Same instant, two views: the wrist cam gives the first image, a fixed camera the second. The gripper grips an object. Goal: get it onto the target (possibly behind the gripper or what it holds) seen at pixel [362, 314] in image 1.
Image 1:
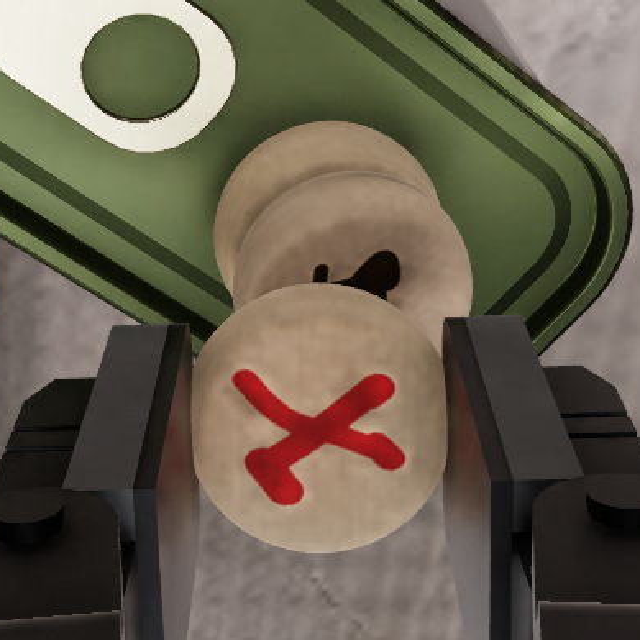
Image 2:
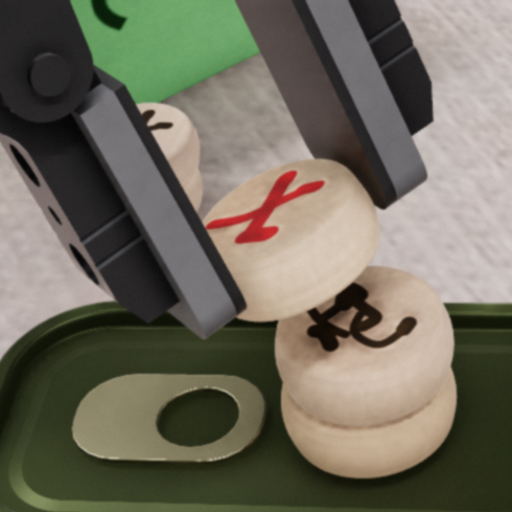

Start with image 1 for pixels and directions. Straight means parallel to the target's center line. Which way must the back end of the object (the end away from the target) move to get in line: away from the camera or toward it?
Away from the camera
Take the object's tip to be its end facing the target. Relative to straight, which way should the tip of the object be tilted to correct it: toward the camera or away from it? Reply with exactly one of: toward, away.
toward
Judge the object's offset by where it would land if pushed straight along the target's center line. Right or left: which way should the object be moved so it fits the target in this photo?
right
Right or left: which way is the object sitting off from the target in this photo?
left
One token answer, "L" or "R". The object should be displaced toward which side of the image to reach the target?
R
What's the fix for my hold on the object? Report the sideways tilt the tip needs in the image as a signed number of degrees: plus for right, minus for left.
-5°
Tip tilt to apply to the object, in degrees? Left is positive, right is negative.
+5°
